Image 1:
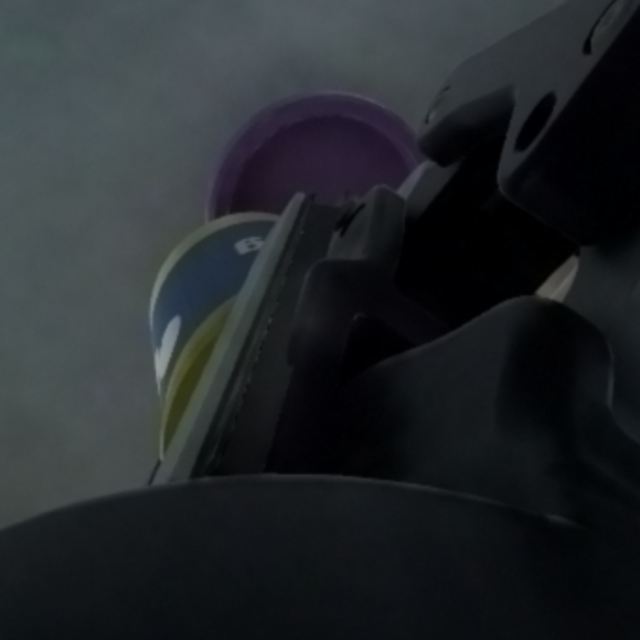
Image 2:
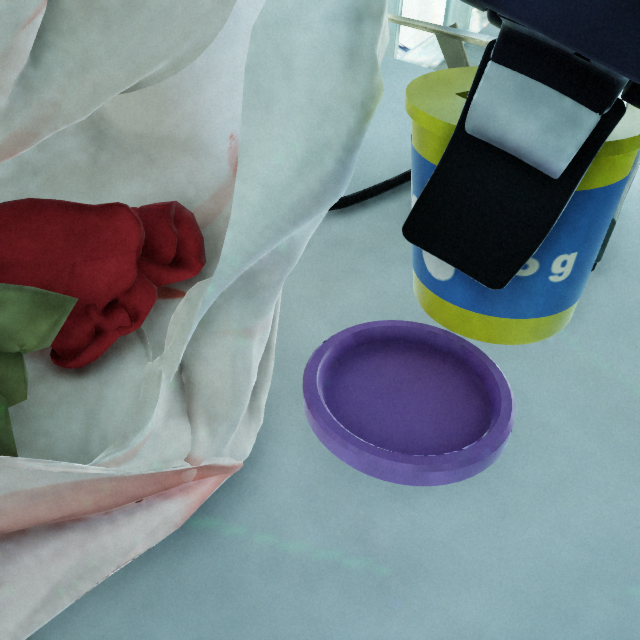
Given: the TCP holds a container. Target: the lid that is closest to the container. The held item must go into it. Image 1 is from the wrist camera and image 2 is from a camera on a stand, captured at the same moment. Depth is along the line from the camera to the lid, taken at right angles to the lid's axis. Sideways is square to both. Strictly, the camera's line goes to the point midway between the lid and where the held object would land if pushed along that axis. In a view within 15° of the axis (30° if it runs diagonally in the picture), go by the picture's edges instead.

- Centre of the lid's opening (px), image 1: (328, 216)
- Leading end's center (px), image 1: (245, 305)
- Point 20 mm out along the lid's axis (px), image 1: (356, 250)
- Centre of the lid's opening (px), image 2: (408, 382)
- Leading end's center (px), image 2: (490, 297)
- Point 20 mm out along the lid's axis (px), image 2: (420, 315)
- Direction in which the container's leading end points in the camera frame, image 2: [-0.02, 0.80, 0.60]
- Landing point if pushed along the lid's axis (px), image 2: (476, 349)
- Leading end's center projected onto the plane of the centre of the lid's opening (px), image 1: (231, 272)
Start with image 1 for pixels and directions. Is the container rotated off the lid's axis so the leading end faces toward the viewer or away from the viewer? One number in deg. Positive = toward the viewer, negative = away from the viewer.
1.2
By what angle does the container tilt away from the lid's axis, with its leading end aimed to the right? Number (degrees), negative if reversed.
-0.9
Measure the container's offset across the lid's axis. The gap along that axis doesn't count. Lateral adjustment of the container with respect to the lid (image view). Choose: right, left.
Right
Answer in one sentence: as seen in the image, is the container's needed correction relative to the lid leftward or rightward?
Its needed correction is rightward.
